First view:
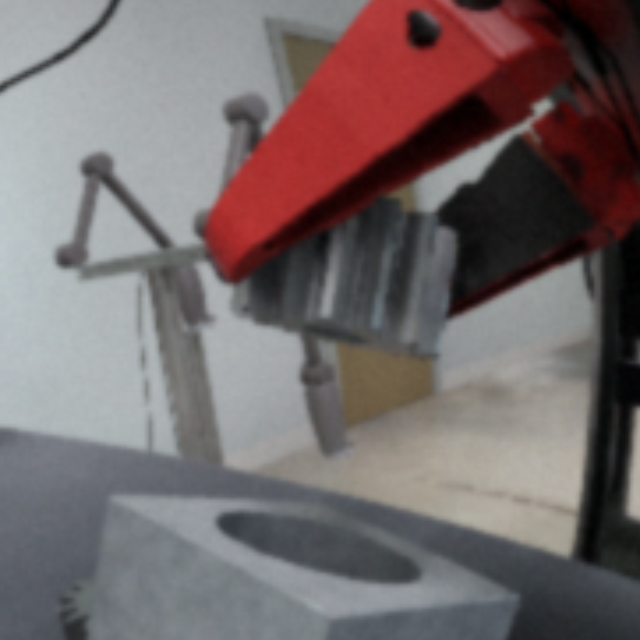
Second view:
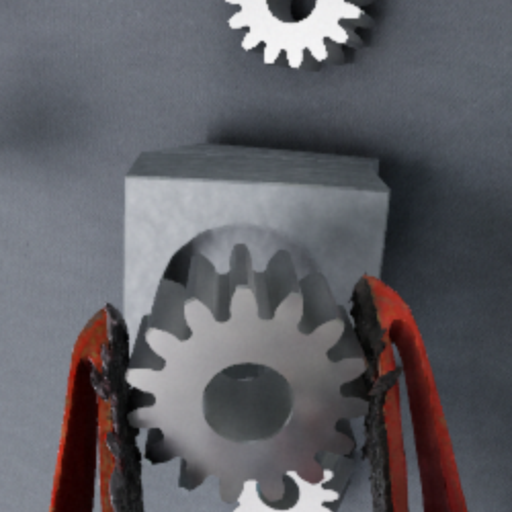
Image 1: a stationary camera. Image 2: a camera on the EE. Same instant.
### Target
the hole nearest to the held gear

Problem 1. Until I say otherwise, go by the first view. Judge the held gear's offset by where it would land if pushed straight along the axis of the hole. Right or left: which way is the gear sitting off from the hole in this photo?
left
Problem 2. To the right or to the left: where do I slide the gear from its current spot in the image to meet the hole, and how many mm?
To the right, 6.2 mm
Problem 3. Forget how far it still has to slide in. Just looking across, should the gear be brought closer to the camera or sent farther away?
closer
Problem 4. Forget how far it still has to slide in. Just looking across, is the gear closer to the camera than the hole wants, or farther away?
farther away
